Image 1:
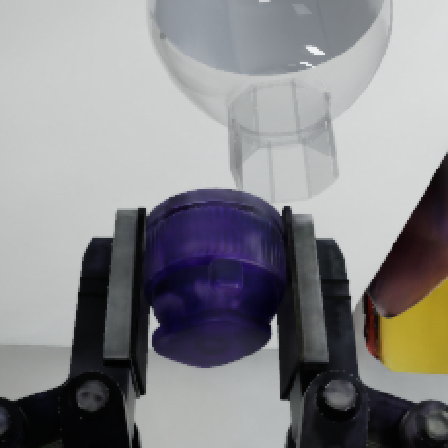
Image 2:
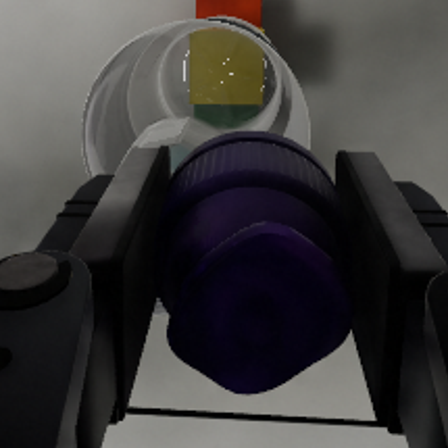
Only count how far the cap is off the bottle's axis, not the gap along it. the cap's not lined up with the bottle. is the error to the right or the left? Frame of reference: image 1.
to the left
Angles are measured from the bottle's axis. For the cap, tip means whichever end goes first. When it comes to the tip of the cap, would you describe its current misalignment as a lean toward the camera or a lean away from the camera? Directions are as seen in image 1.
Away
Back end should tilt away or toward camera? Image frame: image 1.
away
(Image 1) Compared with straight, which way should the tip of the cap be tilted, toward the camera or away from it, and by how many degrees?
Toward the camera, 6°
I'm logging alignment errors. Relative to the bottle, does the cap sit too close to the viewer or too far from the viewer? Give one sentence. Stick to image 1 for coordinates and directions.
It sits too far from the viewer.
